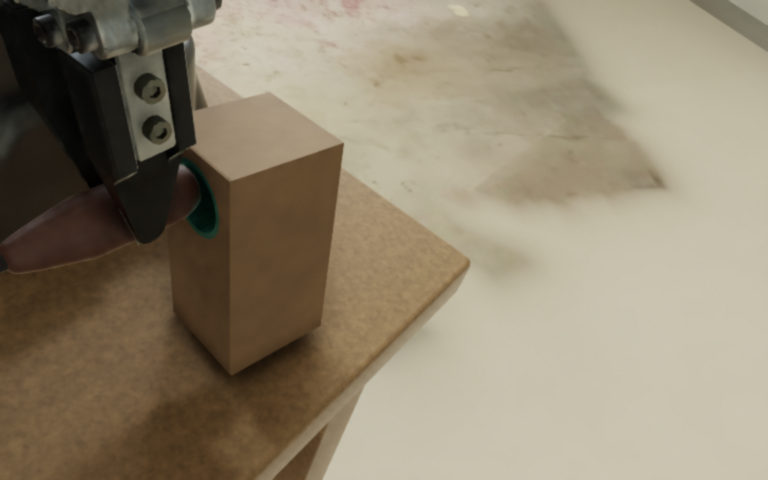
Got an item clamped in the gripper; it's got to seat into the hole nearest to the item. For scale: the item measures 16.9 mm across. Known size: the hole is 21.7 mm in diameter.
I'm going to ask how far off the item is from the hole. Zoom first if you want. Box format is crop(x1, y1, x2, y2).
crop(0, 60, 290, 350)
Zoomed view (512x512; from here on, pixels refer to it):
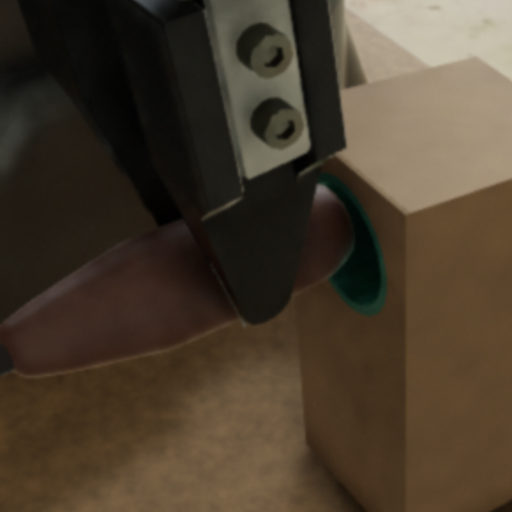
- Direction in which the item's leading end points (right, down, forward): [0.65, -0.41, 0.64]
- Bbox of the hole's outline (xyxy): [310, 182, 380, 306]
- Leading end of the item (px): (335, 218)

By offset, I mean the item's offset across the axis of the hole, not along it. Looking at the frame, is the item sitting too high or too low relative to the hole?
Too high

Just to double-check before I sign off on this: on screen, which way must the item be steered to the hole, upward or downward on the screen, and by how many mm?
Downward, 4.6 mm
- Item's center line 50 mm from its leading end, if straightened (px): (5, 326)
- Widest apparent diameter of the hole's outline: 132 px
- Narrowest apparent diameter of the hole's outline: 55 px
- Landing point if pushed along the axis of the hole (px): (344, 215)
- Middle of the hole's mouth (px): (344, 245)
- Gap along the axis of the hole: 1.5 mm

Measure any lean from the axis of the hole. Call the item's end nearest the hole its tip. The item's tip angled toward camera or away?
away

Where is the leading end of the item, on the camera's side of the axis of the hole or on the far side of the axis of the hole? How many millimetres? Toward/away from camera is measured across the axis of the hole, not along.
Camera's side, 4.0 mm

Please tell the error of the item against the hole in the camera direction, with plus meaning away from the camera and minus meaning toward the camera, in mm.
-4.0 mm
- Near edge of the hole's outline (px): (372, 236)
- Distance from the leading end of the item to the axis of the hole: 6.1 mm
